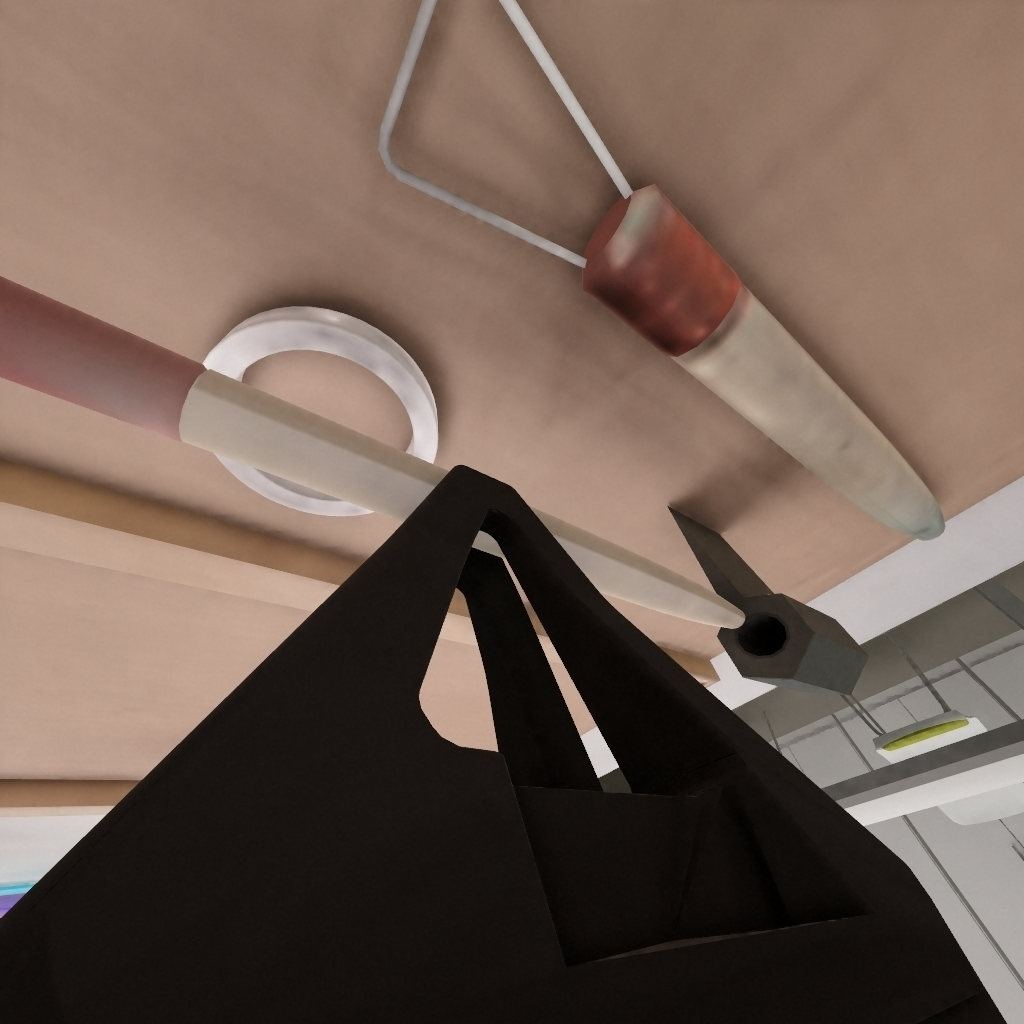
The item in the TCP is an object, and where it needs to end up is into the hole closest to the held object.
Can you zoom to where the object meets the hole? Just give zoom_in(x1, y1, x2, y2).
zoom_in(640, 510, 850, 720)
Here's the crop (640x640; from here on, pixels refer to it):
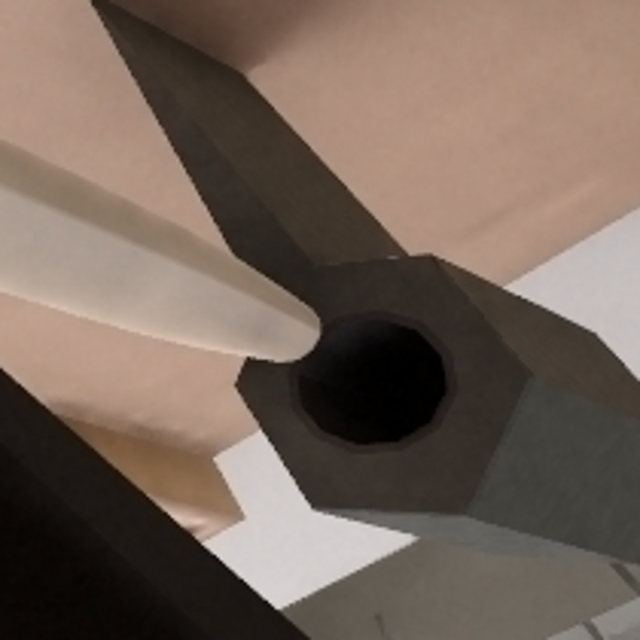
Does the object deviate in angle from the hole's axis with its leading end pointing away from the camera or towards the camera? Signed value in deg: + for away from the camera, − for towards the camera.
-3
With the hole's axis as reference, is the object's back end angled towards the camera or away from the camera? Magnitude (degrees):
away, 3°
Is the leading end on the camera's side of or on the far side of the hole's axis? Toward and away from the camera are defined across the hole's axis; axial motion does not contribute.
far side
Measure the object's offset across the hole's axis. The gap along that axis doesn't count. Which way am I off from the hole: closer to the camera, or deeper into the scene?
Deeper into the scene.
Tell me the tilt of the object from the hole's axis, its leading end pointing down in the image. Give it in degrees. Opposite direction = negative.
1
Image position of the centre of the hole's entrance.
(368, 381)
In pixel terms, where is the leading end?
(293, 334)
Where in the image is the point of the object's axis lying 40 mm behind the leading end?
(38, 234)
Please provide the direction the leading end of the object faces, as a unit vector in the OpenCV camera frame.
[0.83, 0.35, 0.43]
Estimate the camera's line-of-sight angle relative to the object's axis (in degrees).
33°
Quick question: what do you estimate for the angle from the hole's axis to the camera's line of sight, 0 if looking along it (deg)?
27°
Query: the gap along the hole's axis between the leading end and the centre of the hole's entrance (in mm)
2.9 mm
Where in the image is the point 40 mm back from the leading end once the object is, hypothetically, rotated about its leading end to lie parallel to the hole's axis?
(56, 246)
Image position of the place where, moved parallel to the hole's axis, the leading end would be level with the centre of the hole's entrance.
(308, 340)
